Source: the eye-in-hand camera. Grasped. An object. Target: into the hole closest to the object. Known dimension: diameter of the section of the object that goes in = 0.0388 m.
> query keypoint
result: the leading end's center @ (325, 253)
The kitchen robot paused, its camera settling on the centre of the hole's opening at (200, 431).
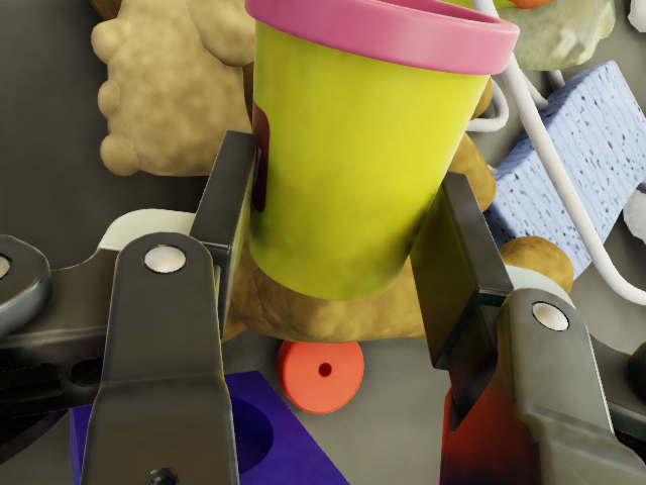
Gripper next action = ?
Tilt the object's tail end 19° farther from the camera, pivoting on its leading end. Shift the object 25.6 mm left and 5.7 mm farther from the camera. Then push it straight in.
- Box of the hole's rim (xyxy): [121, 392, 273, 483]
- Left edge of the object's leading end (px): (248, 240)
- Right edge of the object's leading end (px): (398, 264)
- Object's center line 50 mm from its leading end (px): (377, 35)
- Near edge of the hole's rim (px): (185, 483)
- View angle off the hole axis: 55°
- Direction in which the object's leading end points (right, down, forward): [-0.20, 0.83, 0.52]
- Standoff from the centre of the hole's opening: 55.6 mm
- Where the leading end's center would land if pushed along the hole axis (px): (293, 452)
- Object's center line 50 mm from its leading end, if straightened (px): (359, 35)
